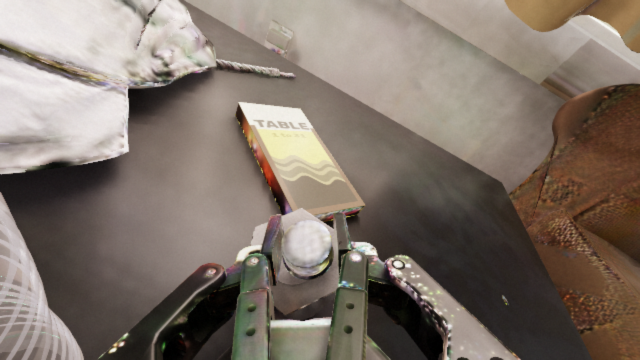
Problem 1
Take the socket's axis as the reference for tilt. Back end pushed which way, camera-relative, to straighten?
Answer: Toward the camera.

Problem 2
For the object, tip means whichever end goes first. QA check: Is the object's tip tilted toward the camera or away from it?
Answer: The tip is tilted 6° toward the camera.

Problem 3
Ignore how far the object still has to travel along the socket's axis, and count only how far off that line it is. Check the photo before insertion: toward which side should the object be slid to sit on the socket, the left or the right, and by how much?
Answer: The left, 9 mm

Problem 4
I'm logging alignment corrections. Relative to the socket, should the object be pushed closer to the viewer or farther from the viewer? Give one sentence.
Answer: It should be pushed farther from the viewer.
